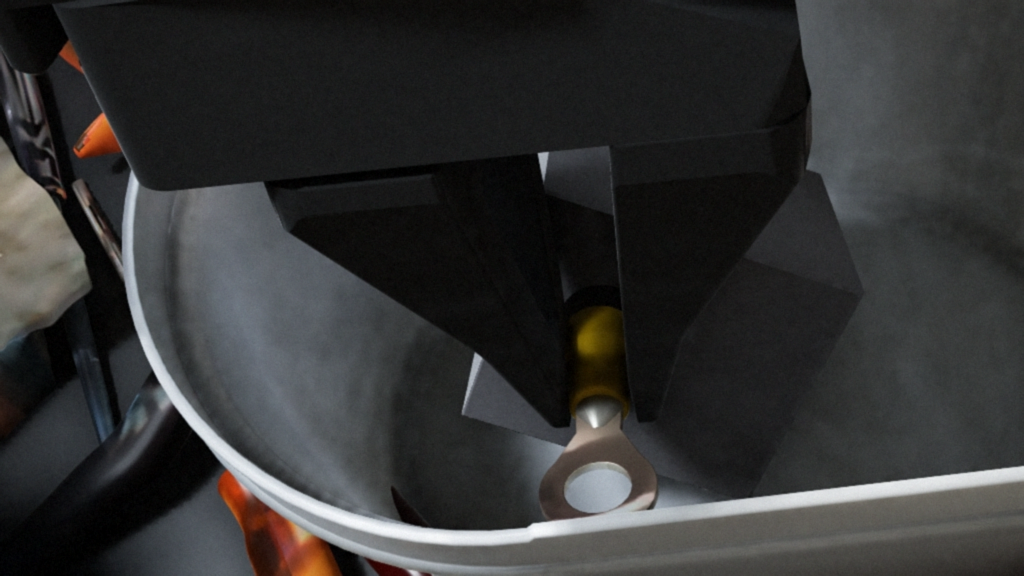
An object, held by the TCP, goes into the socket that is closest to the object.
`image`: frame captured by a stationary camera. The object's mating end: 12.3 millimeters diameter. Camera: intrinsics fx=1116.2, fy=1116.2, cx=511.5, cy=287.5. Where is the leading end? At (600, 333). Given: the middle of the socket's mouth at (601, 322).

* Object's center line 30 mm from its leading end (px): (598, 459)
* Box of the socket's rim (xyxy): [558, 284, 645, 358]
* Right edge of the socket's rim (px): (645, 323)
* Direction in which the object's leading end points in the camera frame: [0.07, -0.59, 0.81]

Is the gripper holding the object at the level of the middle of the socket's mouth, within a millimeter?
No
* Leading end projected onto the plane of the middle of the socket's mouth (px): (601, 309)

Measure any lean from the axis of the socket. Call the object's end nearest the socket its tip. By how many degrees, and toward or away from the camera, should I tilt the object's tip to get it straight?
6 degrees, away from the camera.

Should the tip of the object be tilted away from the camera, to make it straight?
Yes

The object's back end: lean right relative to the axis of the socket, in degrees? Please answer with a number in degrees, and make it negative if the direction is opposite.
1

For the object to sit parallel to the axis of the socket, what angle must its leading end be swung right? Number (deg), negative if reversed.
1

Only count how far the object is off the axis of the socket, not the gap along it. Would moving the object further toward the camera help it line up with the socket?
No

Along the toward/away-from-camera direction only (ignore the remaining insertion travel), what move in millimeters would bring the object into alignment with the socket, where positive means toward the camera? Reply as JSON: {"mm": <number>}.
{"mm": -2.6}

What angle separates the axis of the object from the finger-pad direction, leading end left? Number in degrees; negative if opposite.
1
